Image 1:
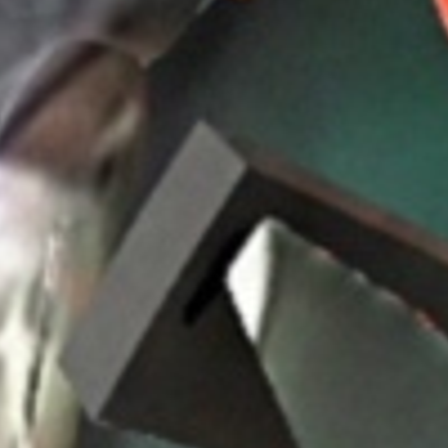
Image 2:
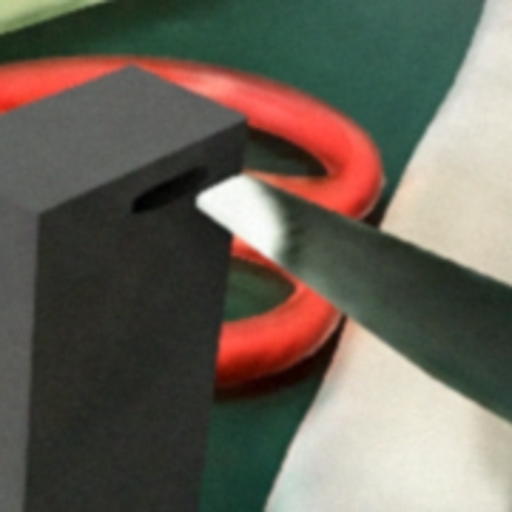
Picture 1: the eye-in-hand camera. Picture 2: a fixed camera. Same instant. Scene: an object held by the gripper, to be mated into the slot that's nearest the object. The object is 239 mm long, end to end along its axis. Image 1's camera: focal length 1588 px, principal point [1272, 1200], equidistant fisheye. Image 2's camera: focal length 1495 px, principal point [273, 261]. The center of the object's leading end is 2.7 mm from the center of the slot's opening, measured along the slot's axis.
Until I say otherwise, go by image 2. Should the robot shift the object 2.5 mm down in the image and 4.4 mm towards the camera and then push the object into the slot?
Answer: Not yet. Tilt the object's rear end 3° up in the image, pivoting on its leading end. Then make that move, and slide it straight in.
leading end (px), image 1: [249, 249]
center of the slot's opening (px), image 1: [214, 278]
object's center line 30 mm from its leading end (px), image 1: [363, 369]
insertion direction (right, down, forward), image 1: [-0.70, -0.71, 0.13]
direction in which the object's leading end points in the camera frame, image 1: [-0.71, -0.70, 0.07]
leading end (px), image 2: [220, 188]
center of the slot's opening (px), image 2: [170, 190]
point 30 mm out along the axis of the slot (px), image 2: [410, 309]
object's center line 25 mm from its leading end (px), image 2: [413, 297]
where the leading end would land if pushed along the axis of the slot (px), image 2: [201, 179]
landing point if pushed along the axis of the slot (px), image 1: [241, 240]
